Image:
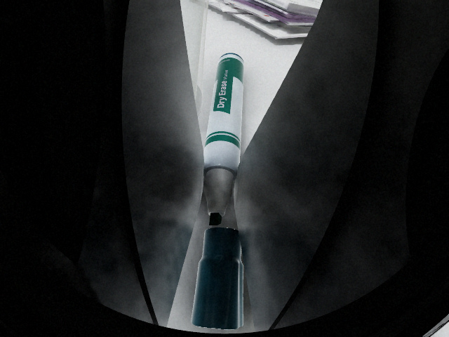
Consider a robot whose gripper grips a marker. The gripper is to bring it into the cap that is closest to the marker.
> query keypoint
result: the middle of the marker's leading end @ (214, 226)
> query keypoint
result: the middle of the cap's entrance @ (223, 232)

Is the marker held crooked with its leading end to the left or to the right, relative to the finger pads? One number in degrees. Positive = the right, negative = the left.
-1
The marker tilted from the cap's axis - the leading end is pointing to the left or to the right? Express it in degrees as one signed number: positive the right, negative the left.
-1
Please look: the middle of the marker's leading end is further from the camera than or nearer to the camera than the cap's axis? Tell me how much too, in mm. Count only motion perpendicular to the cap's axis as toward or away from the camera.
0.3 mm further
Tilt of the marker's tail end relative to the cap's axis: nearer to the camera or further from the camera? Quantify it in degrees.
0°
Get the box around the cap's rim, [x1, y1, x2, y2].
[206, 227, 239, 236]
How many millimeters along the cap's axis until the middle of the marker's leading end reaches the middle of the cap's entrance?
2.2 mm
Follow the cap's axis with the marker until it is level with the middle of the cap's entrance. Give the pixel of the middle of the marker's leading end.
(214, 231)
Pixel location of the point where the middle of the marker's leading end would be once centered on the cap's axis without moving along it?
(223, 226)
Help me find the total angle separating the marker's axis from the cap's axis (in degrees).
1
